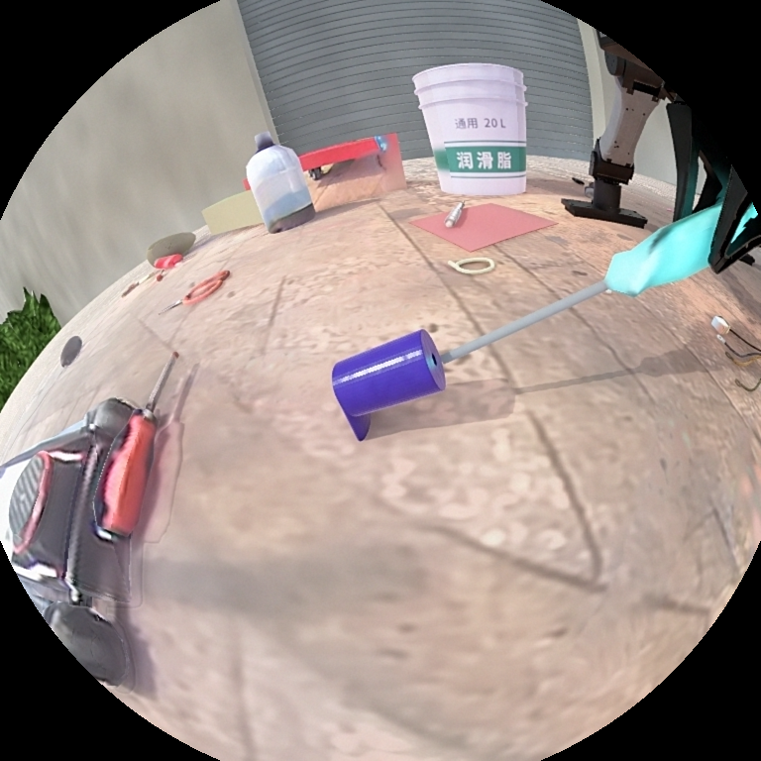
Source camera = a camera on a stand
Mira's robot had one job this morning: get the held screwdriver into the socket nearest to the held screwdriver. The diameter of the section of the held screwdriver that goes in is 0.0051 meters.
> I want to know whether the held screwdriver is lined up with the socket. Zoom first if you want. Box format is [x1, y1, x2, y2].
[390, 310, 490, 410]
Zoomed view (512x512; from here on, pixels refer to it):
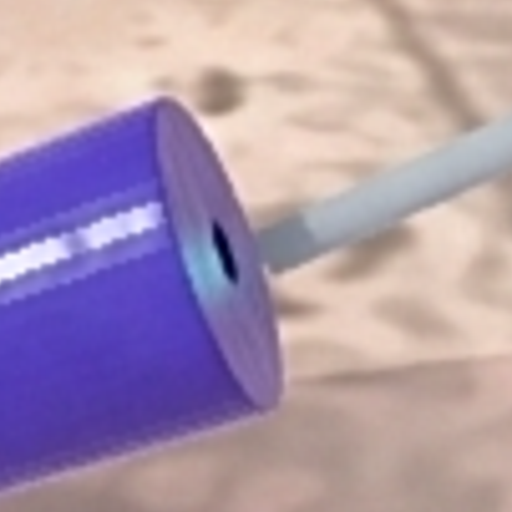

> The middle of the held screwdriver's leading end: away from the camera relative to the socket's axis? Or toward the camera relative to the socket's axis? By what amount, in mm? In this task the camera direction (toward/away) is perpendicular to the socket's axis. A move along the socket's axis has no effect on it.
Can't tell exactly from this view: somewhere between 1 mm away and 12 mm away. I'd look again from closer, or from another side.

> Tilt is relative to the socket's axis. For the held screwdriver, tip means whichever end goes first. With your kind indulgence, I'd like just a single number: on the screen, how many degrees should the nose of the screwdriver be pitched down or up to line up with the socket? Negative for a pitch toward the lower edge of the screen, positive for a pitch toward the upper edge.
+5°

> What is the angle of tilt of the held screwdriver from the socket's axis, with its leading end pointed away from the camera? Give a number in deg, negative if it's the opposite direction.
5

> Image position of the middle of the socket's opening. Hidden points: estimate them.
(224, 252)

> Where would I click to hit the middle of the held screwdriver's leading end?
(266, 253)

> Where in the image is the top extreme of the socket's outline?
(213, 219)

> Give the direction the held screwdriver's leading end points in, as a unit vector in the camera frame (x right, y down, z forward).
[-0.79, 0.37, 0.49]

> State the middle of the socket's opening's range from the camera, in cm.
14.5 cm

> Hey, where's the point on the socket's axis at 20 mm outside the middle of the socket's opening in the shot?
(414, 187)

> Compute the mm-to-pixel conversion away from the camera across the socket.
2.2

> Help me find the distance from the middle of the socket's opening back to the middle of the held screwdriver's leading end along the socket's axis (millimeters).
3 mm

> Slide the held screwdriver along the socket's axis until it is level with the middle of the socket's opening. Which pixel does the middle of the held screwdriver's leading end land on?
(241, 262)

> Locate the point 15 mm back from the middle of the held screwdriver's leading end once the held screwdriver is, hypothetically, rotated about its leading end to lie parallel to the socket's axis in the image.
(403, 207)
